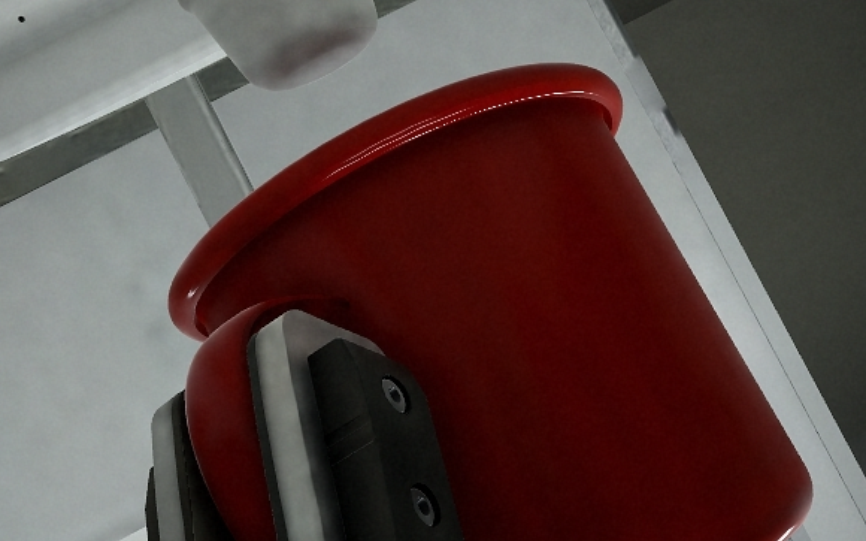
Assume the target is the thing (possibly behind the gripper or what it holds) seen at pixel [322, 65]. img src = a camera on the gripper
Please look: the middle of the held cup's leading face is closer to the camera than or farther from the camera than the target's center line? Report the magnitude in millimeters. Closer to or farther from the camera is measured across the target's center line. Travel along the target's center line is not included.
closer, 3 mm
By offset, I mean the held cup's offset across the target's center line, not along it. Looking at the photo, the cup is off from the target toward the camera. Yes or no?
Yes
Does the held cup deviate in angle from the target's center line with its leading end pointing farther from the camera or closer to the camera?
farther
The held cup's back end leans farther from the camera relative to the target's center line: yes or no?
no
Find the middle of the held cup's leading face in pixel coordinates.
[394, 205]
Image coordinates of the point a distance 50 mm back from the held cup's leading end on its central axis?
[519, 446]
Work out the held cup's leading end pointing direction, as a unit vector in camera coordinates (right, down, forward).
[-0.44, -0.85, 0.27]
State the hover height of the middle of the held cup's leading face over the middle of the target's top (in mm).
31 mm
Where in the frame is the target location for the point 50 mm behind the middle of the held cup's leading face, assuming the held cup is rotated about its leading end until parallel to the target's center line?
[517, 443]
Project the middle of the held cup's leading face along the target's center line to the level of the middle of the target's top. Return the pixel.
[319, 62]
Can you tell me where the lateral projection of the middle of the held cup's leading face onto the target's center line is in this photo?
[395, 206]
